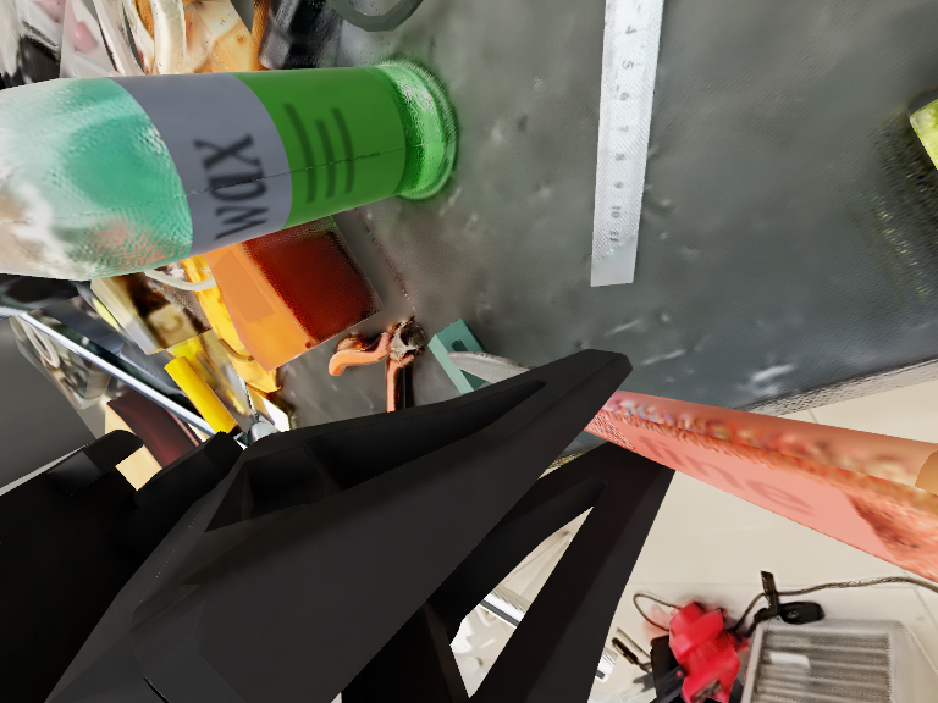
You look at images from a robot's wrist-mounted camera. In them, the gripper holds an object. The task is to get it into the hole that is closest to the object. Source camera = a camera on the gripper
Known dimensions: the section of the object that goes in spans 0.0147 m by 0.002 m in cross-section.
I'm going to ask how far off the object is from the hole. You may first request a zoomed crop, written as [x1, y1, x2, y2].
[380, 290, 510, 420]
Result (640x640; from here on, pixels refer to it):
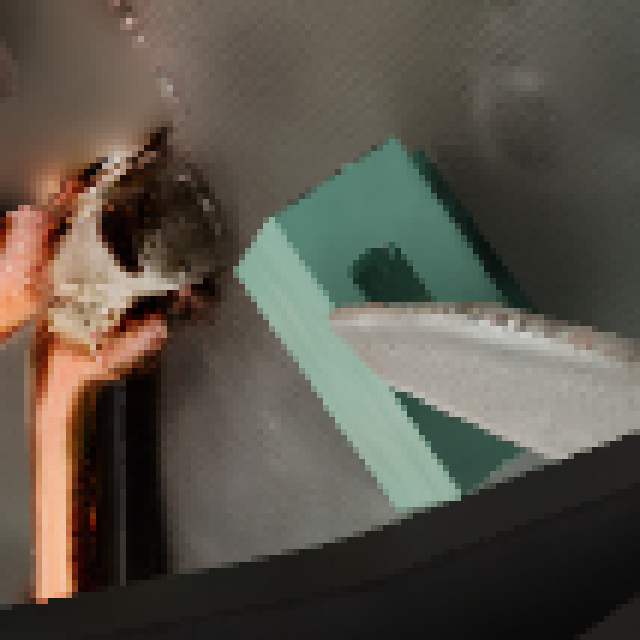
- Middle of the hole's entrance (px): [419, 330]
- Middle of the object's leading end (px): [359, 345]
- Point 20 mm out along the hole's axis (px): [458, 304]

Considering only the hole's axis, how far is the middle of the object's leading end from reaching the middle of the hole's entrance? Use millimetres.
Can't tell exactly when looking along the axis: roughly 0 to 22 mm. A side view would help.
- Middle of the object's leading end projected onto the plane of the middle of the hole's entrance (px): [353, 350]
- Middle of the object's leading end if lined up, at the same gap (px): [427, 325]

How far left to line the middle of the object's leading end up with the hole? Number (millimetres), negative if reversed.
-6.3

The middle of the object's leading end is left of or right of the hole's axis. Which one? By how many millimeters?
Left, 6.3 mm

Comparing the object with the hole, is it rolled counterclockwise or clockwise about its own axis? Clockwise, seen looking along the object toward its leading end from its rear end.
Counterclockwise

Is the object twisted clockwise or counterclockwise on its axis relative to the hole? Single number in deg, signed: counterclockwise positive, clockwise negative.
+12

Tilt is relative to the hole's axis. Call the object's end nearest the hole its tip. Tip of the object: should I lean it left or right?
Right.

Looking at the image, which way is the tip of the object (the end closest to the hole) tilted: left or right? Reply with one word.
left

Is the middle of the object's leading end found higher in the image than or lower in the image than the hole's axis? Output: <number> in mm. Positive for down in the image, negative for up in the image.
+2.0

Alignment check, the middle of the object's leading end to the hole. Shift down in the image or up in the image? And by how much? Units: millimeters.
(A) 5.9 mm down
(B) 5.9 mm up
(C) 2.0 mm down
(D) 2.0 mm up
D

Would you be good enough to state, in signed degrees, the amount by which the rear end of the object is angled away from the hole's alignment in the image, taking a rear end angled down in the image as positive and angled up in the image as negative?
+10°

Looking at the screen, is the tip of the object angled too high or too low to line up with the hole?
Too high
